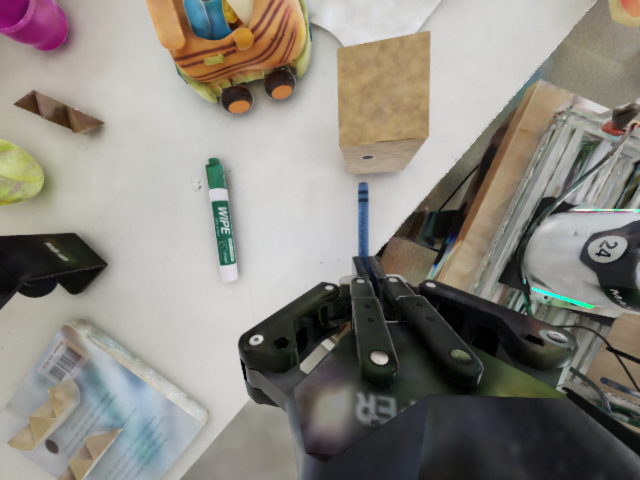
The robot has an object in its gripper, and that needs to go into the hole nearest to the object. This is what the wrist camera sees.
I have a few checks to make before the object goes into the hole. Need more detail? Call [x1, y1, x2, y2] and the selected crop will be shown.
[300, 140, 400, 240]
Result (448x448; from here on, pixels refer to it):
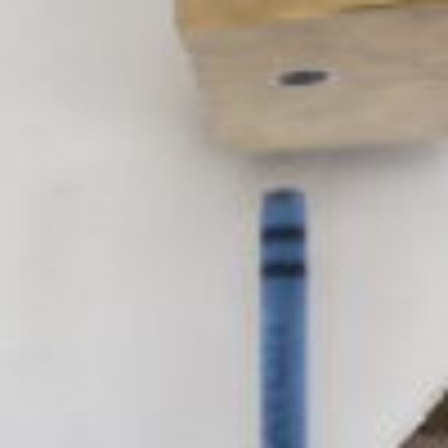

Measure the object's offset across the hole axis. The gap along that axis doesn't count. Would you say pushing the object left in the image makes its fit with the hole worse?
Yes

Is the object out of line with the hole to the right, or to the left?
left

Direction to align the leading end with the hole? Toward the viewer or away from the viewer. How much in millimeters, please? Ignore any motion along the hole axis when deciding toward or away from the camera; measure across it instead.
Can't tell exactly from this view: somewhere between 5.0 mm toward and 7.0 mm away. A closer look or another angle would help.

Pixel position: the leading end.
(283, 193)

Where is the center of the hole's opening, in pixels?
(303, 78)

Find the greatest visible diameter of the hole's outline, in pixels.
54

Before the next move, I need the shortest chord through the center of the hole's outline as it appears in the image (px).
14

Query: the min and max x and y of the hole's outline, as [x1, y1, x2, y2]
[276, 70, 330, 85]

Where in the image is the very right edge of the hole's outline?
(330, 75)

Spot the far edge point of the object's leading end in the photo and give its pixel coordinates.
(283, 198)

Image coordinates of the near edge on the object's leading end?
(282, 188)

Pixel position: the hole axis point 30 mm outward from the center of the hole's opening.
(304, 261)

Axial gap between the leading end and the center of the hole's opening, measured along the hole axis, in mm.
18.5 mm

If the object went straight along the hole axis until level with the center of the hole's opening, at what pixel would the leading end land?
(282, 80)
